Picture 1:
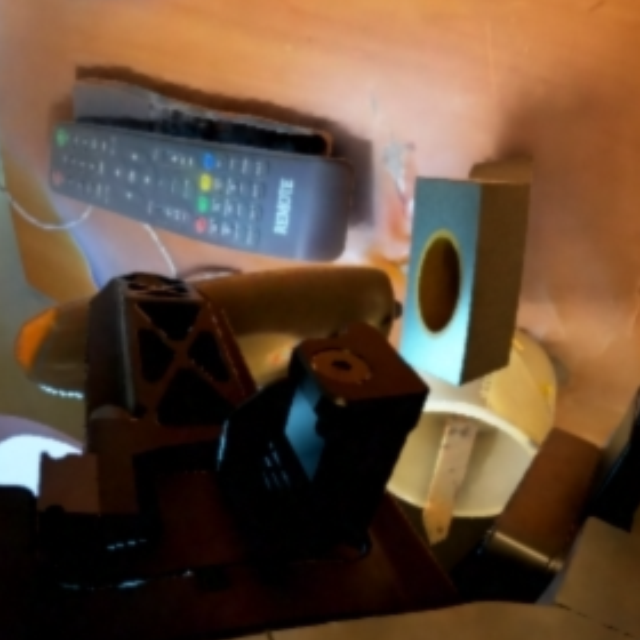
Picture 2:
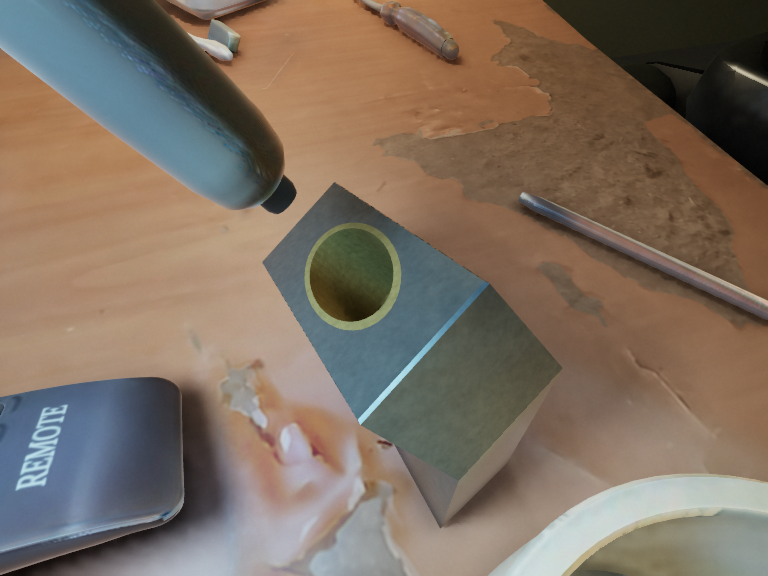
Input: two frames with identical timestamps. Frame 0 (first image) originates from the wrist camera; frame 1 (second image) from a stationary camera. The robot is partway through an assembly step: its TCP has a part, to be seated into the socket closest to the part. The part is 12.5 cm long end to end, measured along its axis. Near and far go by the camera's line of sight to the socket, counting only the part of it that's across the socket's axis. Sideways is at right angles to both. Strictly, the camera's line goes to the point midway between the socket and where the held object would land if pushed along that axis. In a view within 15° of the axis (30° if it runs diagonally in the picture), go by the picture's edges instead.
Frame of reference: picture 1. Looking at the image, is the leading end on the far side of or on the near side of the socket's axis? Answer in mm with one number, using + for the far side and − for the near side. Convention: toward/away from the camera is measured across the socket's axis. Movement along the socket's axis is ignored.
-0.6
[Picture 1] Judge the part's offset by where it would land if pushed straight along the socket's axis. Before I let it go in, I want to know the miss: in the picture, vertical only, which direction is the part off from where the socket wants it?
Down
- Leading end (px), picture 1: [396, 309]
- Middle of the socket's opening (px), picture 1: [438, 285]
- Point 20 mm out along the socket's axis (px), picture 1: [402, 292]
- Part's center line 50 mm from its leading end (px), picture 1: [275, 328]
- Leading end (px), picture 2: [285, 201]
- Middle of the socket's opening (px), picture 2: [347, 270]
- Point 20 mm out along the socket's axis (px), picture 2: [286, 218]
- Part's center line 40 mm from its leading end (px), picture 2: [87, 27]
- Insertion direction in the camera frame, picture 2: [0.60, 0.53, 0.60]
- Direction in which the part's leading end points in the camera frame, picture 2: [0.61, 0.53, 0.59]
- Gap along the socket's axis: 24.7 mm
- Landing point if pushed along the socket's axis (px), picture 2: [363, 270]
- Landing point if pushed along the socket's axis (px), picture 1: [442, 300]
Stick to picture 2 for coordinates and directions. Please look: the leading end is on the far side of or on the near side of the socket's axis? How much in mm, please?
Near side, 5.3 mm
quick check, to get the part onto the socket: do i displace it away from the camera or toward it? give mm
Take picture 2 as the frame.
away from the camera, 5.3 mm
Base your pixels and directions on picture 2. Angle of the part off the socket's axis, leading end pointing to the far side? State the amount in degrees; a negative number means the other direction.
0
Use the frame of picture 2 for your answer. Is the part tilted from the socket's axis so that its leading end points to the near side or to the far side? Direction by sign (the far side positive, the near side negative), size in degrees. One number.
0
